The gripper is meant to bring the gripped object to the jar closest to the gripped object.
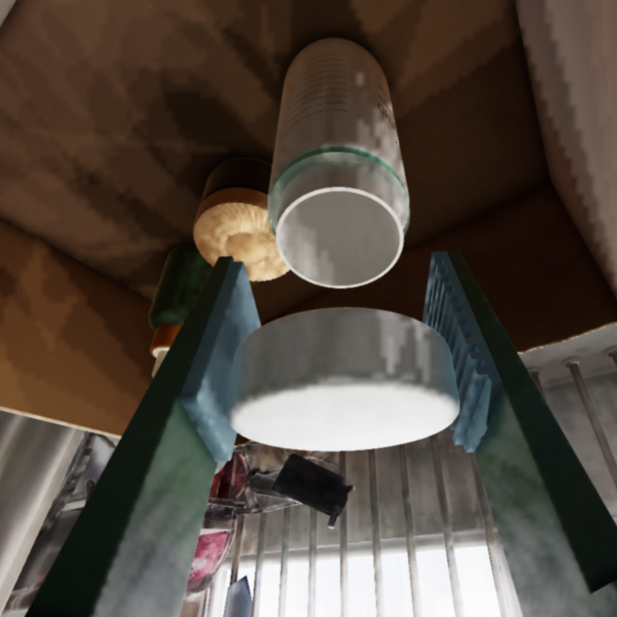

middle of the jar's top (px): [340, 245]
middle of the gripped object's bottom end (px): [344, 364]
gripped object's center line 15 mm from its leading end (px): [346, 424]
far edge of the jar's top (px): [341, 288]
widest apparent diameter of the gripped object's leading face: 215 px
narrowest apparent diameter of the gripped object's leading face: 96 px
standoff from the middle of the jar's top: 52 mm
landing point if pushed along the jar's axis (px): [340, 223]
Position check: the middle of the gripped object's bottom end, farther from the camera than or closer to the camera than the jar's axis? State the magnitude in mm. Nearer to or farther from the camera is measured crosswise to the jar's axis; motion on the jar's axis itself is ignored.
closer, 9 mm
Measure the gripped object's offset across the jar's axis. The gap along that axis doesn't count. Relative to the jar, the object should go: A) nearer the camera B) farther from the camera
B
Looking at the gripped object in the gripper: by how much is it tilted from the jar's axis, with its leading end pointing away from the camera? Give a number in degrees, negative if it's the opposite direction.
-5
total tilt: 5°
